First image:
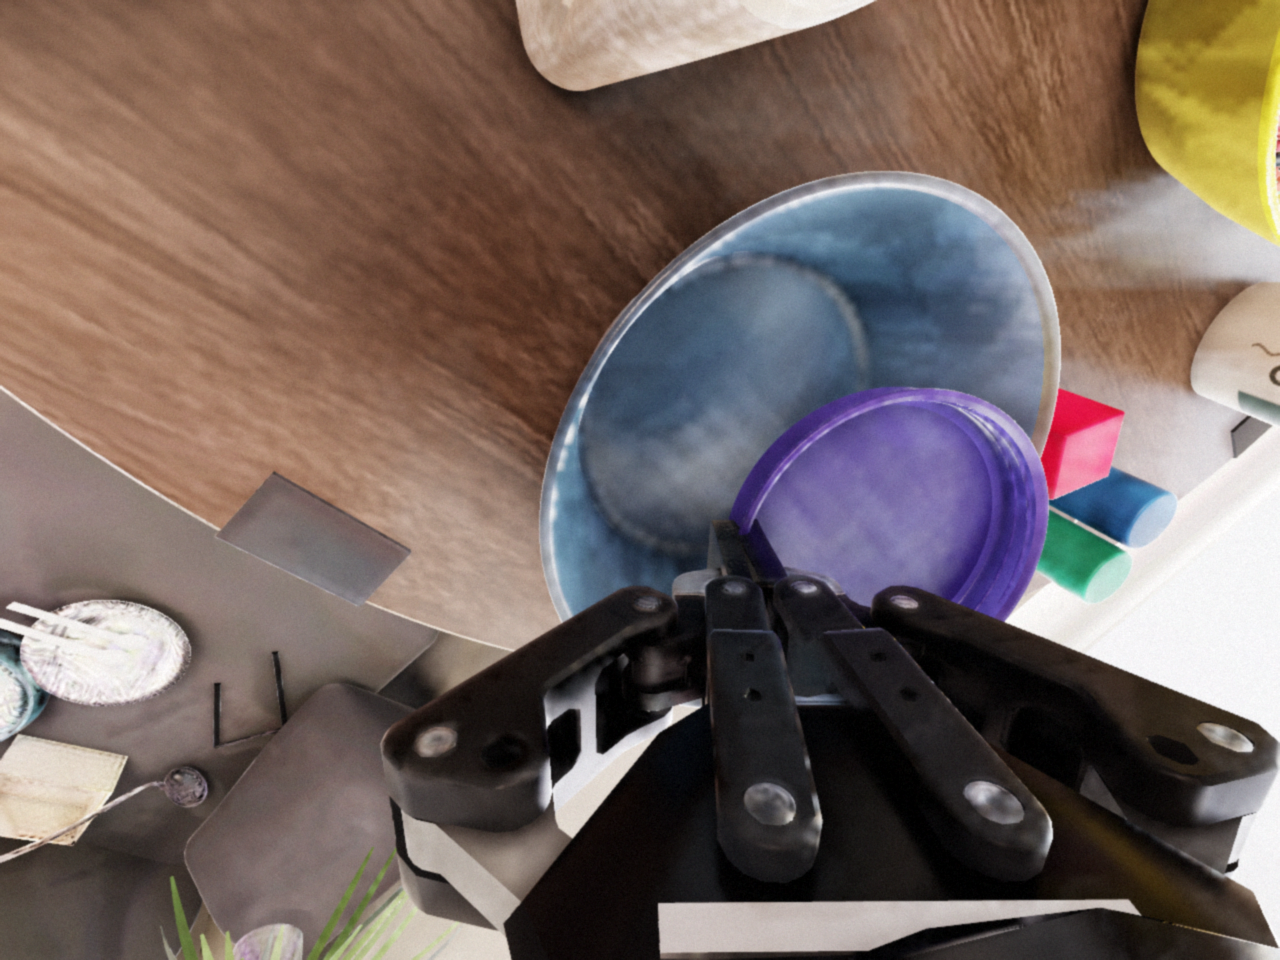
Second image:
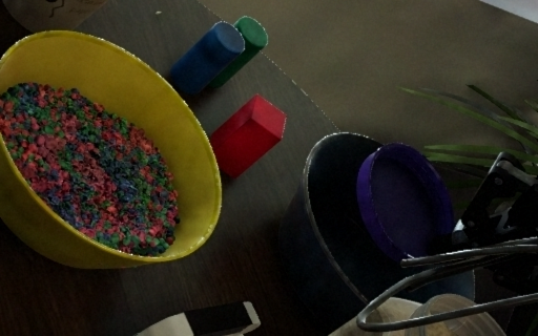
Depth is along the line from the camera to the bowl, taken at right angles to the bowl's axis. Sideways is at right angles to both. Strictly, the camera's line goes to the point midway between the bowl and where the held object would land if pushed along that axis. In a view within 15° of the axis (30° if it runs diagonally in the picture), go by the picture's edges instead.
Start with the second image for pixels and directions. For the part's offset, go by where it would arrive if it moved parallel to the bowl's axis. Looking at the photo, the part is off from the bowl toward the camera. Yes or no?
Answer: No
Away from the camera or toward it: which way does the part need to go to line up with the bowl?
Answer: toward
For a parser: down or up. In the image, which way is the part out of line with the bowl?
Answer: up
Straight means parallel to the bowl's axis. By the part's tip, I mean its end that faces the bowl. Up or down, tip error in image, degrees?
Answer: Up 11.2°
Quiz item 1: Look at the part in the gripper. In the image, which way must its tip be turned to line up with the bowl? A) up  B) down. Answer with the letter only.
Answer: B
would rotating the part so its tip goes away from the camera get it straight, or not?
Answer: no
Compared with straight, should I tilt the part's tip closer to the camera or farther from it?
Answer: Closer to the camera.
